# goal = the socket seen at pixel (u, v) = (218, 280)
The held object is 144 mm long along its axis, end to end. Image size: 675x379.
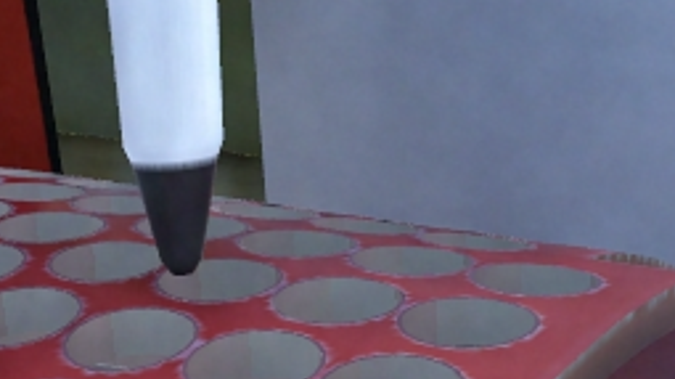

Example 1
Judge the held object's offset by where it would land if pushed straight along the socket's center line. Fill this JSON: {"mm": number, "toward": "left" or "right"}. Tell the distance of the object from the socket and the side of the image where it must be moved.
{"mm": 3.6, "toward": "right"}

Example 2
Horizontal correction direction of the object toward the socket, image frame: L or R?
R

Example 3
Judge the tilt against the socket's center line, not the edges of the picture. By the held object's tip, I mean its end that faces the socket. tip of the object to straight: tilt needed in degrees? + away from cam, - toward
+6°

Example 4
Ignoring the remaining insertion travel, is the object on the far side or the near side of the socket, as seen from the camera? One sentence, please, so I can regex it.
It is on the near side.

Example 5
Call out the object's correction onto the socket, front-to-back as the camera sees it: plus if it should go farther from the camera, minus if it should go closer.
+5.3 mm

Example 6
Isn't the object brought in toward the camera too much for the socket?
Yes
